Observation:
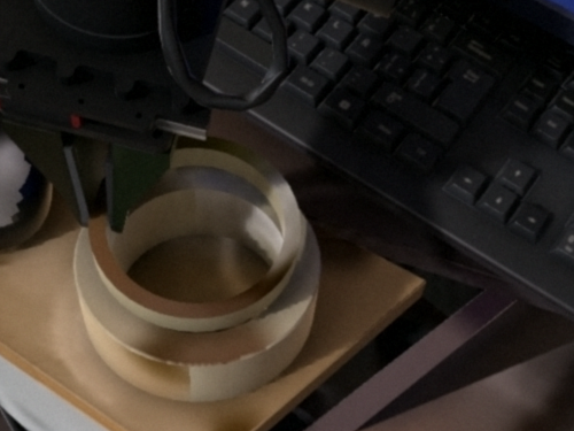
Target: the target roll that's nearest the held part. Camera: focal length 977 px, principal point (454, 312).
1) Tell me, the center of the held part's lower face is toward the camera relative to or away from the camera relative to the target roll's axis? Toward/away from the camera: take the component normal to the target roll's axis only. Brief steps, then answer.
Bottom at (197, 238), target roll at (200, 258)
Gap along the axis ≈ 7.9 mm
Pushed straight on, it lands at (198, 248)
Its miss has a component of 10.2 px away from the camera
Scale that way ≈ 1.85 px/mm
Offset = 10.2 / 1.85 = 5.5 mm
Answer: away
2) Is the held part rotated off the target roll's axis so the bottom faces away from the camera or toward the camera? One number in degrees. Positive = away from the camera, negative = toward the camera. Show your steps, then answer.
If it were straight, the held part would be seen about 34° from end-on
It's seen about 26° from end-on
Its upper end leans 34 - 26 = 8° toward the camera, so its bottom points away from the camera
Answer: 8
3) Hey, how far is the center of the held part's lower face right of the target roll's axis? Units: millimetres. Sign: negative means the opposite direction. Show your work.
Bottom at (197, 238), target roll at (200, 258)
Gap along the axis ≈ 7.9 mm
Pushed straight on, it lands at (198, 248)
Its miss has a component of 2.5 px left
Scale that way ≈ 2.26 px/mm
Offset = 2.5 / 2.26 = 1.1 mm
Answer: -1.1
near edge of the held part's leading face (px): (200, 331)
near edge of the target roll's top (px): (203, 366)
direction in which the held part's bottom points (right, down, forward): [-0.21, 0.38, 0.90]
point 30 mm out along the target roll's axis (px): (199, 220)
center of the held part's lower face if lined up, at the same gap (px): (200, 248)
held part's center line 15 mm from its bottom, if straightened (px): (197, 219)
